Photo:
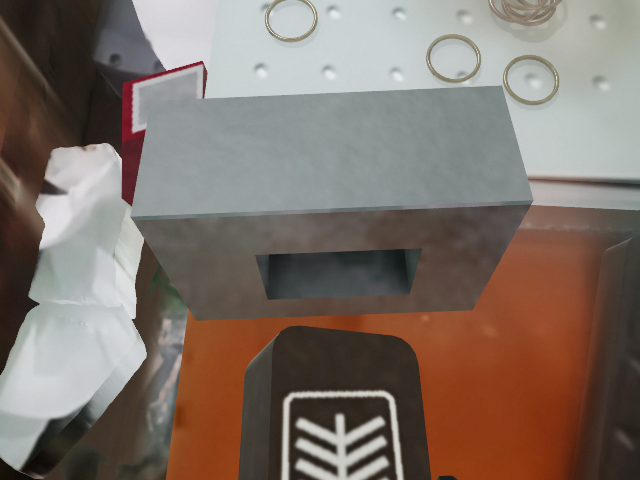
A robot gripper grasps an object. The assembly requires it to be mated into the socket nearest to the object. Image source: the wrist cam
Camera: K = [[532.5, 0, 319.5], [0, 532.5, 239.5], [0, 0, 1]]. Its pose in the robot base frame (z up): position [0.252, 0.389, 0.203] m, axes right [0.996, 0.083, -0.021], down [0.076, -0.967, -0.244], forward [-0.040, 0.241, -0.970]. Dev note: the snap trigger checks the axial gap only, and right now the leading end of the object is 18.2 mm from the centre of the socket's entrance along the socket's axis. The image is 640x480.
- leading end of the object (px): (328, 345)
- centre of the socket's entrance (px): (338, 276)
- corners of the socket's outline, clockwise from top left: (254, 254), (422, 248), (409, 294), (267, 299)
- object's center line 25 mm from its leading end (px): (332, 457)
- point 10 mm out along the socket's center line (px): (340, 312)
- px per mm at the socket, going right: 3.9
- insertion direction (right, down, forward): [-0.03, -0.86, 0.50]
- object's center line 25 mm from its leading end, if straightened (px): (332, 457)
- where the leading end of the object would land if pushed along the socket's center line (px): (325, 276)

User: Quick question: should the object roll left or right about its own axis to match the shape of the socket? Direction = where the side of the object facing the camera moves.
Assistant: left

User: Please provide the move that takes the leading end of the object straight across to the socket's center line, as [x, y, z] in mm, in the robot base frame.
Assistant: [3.2, 0.3, -0.1]

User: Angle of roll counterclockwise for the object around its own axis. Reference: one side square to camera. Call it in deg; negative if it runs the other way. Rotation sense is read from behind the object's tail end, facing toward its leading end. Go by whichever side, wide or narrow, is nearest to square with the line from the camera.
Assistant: -24

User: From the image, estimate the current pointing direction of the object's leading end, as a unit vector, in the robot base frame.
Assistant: [-0.12, 0.96, -0.25]

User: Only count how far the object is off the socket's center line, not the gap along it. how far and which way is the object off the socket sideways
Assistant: 3 mm left

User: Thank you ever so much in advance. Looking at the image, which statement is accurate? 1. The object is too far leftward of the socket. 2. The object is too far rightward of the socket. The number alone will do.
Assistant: 1

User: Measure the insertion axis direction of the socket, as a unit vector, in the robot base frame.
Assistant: [-0.11, 0.95, -0.28]

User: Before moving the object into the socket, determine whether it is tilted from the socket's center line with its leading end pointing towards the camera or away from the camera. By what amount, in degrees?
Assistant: towards, 1 degree
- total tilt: 1 degree
